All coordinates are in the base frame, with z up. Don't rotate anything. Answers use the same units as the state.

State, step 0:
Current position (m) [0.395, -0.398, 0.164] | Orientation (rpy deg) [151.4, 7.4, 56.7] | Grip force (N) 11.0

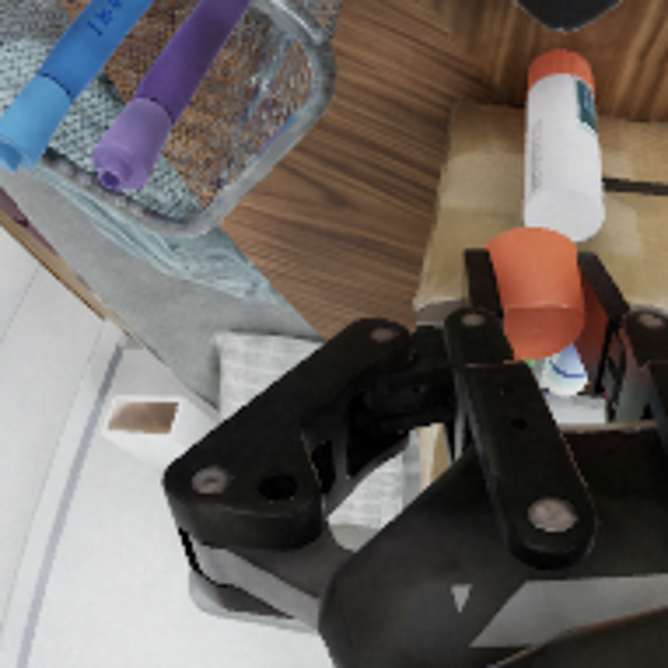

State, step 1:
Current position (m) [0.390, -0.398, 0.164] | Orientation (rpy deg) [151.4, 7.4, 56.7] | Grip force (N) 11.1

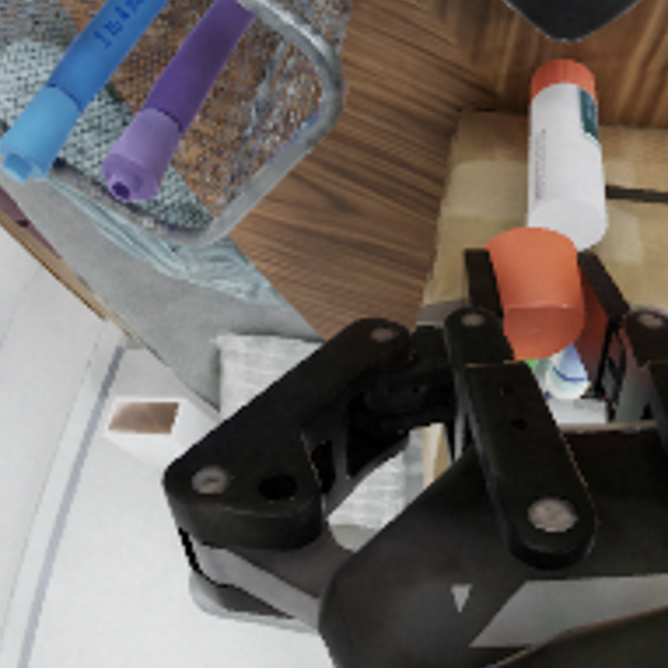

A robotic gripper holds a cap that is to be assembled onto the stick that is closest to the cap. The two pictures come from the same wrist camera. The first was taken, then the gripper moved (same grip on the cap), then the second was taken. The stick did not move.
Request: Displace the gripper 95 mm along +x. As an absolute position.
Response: [0.485, -0.398, 0.164]
